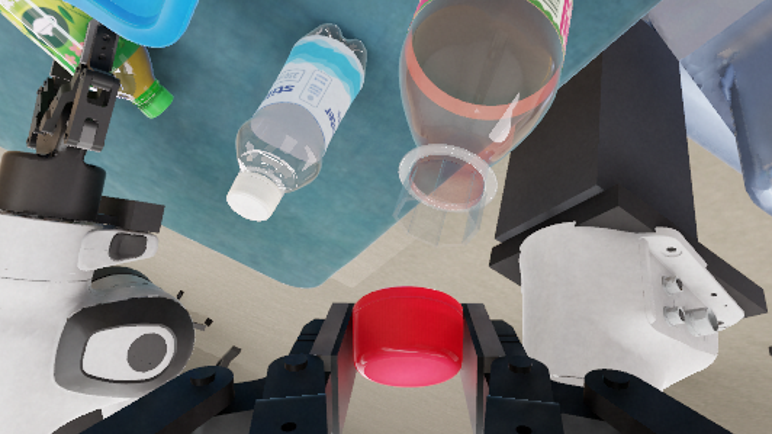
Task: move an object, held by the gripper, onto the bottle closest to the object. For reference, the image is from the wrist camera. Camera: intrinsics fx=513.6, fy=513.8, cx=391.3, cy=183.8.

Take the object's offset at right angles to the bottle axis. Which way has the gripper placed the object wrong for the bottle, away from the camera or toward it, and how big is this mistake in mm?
Away from the camera, 13.1 mm.
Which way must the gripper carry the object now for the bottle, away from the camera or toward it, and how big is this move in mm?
Toward the camera, 13.1 mm.
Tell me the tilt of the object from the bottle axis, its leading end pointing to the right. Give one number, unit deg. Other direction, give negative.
-15
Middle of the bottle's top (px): (435, 223)
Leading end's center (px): (407, 311)
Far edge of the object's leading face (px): (402, 332)
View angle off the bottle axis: 55°
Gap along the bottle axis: 0.0235 m
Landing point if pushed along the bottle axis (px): (426, 245)
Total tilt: 15°
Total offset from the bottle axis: 0.0132 m
